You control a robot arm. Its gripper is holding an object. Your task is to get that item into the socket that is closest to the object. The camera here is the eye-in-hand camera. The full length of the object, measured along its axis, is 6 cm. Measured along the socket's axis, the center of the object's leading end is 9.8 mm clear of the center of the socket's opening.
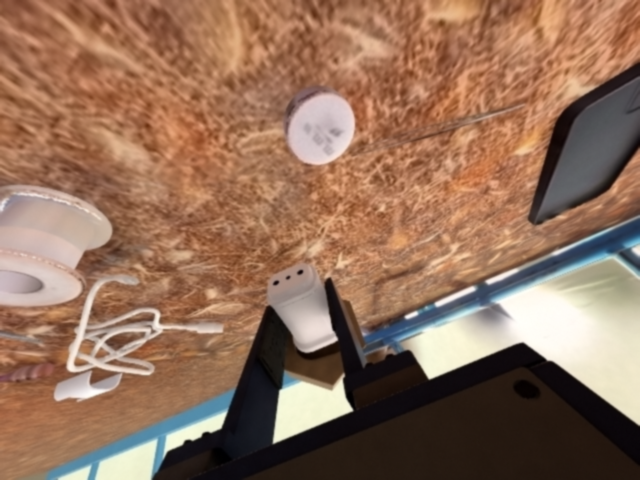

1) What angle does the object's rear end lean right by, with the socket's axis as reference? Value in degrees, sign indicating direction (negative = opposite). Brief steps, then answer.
Leading end at (319, 328)
50 mm back along its center line: (294, 287)
If it were straight, that would be at (318, 303)
The difference has a component of 24.2 px left
At about 1.49 px/mm, that's 24.2 / 1.49 = 16.2 mm
Its rear end leans asin(16.2 / 50) = 19° that way, so its leading end points right
Answer: -19
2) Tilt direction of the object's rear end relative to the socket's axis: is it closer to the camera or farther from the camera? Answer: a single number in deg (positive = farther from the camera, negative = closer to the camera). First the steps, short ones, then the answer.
Leading end at (319, 328)
50 mm back along its center line: (294, 287)
If it were straight, that would be at (318, 303)
The difference has a component of 21.2 px farther from the camera
At about 1.38 px/mm, that's 21.2 / 1.38 = 15.4 mm
Its rear end leans asin(15.4 / 50) = 18° that way, so its leading end points closer to the camera
Answer: 18
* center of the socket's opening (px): (319, 332)
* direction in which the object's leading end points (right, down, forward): [0.36, 0.79, 0.50]
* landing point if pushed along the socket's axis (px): (320, 332)
